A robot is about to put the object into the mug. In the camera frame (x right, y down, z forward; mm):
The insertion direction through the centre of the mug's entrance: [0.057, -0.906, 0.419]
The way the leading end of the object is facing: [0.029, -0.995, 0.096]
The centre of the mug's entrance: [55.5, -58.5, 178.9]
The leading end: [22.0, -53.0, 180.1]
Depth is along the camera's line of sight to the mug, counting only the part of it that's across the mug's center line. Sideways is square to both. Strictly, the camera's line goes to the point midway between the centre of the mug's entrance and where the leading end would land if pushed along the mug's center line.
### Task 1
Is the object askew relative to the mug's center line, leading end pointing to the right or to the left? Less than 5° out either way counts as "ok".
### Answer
ok
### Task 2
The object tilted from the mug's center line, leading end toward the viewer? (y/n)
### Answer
Yes
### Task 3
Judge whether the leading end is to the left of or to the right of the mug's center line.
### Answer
Left
